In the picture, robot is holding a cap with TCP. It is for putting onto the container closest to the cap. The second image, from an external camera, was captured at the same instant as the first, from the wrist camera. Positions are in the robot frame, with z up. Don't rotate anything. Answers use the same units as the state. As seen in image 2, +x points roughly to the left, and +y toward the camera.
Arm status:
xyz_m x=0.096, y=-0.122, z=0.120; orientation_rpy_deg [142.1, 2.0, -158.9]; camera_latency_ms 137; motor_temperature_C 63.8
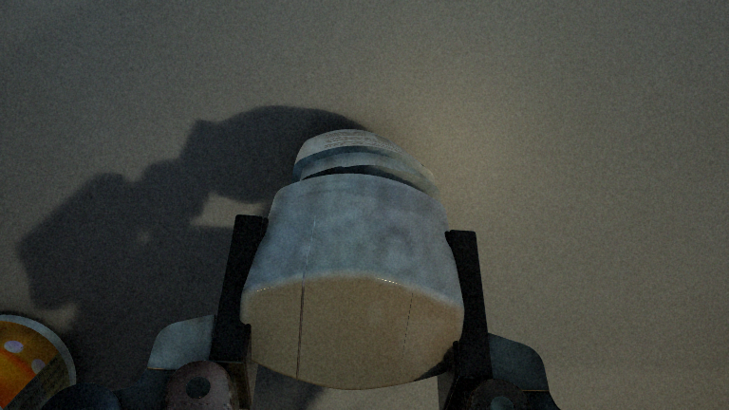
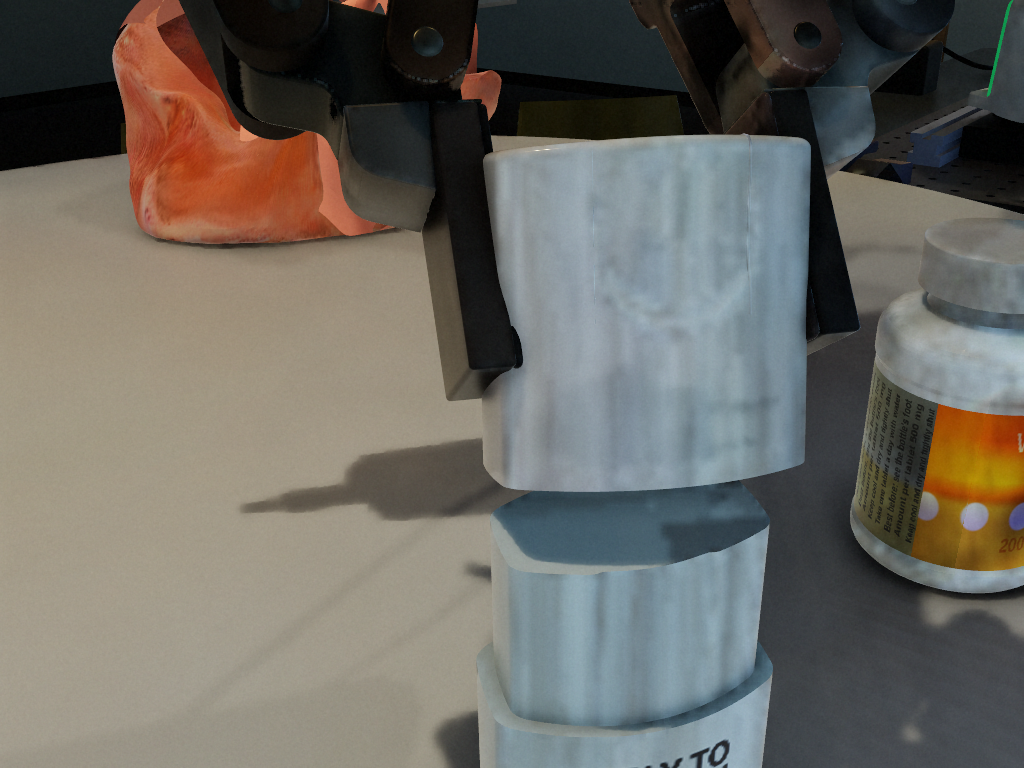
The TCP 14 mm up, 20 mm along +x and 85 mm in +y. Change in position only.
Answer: x=0.020, y=0.085, z=0.014

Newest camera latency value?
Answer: 137 ms

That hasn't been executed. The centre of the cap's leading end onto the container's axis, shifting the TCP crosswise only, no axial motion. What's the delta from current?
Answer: x=0.002, y=0.004, z=0.000
